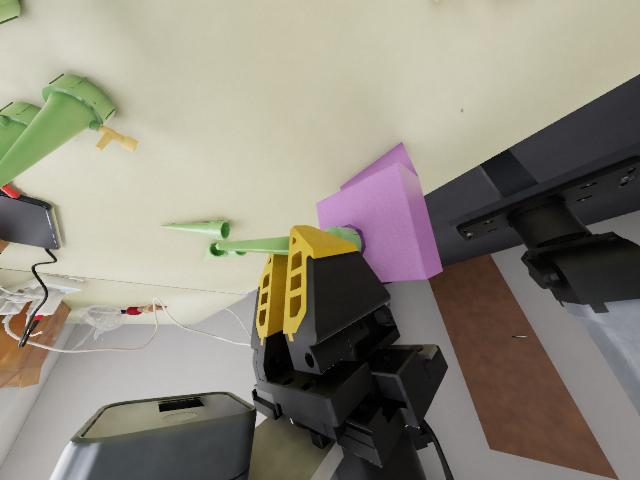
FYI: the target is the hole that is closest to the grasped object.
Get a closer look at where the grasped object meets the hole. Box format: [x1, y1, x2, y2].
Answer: [250, 170, 440, 360]
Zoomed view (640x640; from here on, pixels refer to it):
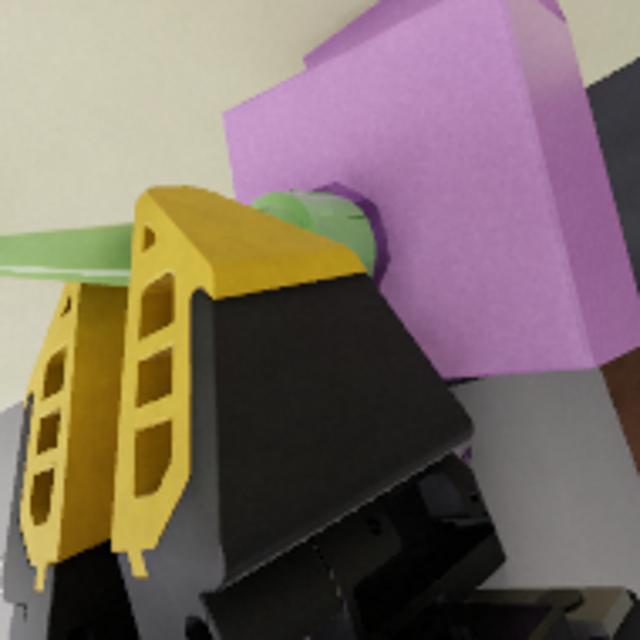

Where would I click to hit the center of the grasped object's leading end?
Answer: [330, 251]

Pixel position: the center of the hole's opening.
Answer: [329, 250]

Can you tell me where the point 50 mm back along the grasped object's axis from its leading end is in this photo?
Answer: [171, 253]

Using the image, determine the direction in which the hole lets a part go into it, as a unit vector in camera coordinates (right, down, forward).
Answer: [0.70, 0.01, 0.72]

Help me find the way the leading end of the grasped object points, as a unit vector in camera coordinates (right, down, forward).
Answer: [0.77, 0.01, 0.64]

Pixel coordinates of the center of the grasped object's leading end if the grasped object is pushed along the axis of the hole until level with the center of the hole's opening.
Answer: [338, 251]

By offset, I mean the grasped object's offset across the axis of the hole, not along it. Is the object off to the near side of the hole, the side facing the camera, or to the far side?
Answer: near

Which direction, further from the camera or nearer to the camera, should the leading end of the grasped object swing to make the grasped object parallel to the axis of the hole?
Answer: further

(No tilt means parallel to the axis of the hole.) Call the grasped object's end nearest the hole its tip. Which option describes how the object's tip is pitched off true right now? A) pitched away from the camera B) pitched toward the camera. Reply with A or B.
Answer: B
